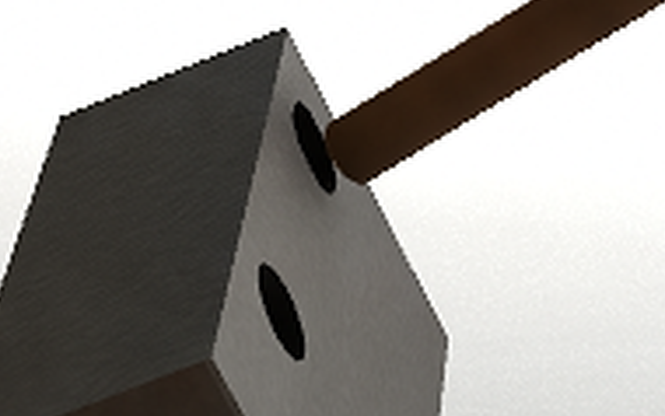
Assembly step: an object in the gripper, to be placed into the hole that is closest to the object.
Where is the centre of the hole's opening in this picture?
(314, 148)
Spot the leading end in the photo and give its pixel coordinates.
(342, 156)
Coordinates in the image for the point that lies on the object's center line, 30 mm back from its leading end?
(581, 10)
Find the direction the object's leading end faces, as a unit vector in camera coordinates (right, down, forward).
[-0.81, 0.43, 0.40]
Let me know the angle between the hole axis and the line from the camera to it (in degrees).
75 deg
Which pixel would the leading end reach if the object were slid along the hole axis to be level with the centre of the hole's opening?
(319, 165)
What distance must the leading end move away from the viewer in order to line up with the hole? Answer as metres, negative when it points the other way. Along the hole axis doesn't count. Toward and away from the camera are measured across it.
0.0008
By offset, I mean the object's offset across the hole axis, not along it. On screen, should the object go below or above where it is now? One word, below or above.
above
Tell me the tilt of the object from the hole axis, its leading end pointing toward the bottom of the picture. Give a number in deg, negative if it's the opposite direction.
9
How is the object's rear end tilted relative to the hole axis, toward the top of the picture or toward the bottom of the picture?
up
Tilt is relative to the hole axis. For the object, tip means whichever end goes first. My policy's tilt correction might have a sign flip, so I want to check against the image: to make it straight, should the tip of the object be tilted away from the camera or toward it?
The tip should be tilted toward the camera.
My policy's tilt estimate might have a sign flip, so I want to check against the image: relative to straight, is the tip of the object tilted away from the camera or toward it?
The tip is tilted away from the camera.
